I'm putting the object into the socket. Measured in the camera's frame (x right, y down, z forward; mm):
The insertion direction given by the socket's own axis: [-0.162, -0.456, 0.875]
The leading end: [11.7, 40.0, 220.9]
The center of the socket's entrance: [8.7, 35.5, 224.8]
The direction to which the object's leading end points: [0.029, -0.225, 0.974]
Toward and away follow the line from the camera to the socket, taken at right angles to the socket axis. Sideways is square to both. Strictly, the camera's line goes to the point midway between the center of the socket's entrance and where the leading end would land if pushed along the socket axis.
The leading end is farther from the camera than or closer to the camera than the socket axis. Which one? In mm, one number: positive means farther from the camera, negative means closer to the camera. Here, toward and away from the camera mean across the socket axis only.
2.6

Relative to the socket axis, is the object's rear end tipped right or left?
left

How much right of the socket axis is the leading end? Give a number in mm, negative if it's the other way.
1.4

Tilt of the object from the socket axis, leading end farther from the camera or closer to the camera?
farther
